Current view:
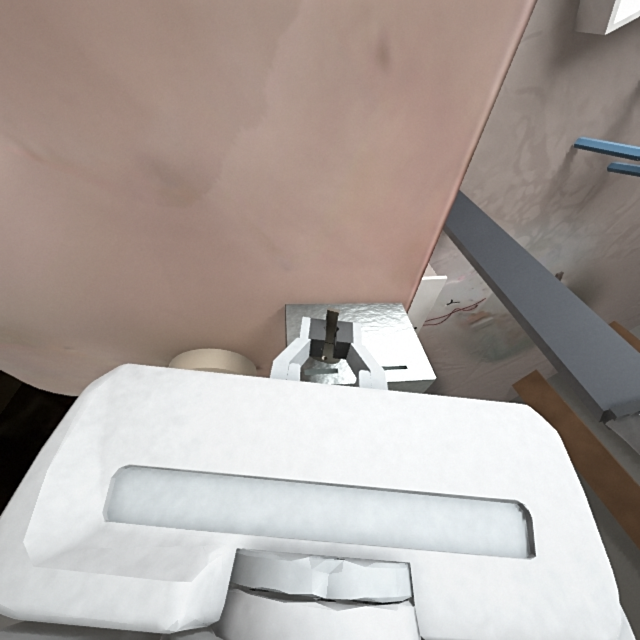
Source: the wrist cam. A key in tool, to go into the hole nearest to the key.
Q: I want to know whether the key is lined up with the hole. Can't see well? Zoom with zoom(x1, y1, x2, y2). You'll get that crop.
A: zoom(270, 280, 380, 390)
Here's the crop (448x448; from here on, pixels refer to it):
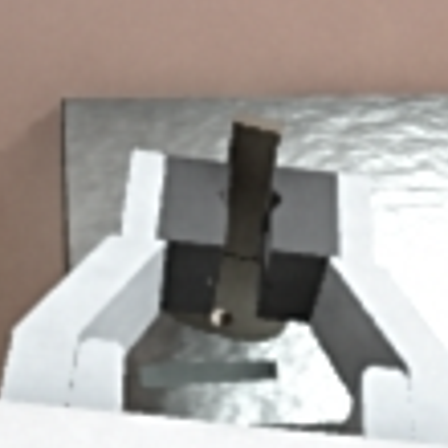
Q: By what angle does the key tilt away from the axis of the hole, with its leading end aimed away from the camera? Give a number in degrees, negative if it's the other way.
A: 1
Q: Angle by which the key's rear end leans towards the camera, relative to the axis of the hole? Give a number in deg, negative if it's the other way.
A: 1
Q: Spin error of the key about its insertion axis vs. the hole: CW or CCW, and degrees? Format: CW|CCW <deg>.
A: CW 21
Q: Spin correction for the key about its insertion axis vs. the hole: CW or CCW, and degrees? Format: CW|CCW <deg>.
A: CCW 21
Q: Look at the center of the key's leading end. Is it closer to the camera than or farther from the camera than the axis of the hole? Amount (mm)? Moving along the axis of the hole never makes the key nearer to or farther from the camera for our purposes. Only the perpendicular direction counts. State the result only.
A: 8.1 mm farther
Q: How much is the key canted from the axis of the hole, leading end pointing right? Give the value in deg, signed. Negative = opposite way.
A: 1
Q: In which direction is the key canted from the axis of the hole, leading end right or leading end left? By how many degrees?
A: 1 deg right
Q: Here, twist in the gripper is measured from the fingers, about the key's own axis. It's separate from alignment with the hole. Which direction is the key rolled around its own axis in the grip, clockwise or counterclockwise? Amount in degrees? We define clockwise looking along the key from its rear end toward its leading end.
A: 10 deg clockwise
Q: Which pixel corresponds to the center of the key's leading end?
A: (218, 328)
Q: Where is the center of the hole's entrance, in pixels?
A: (210, 372)
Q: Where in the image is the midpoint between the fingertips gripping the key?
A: (245, 182)
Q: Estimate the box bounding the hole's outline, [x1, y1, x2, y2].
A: [139, 358, 280, 387]
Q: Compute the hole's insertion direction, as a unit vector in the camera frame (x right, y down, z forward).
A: [-0.11, 0.66, 0.75]
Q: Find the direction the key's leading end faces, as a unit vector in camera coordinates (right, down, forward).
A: [-0.09, 0.65, 0.75]
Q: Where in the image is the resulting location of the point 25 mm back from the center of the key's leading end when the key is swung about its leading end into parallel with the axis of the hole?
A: (237, 244)
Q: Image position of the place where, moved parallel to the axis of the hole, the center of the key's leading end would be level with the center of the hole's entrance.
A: (217, 334)
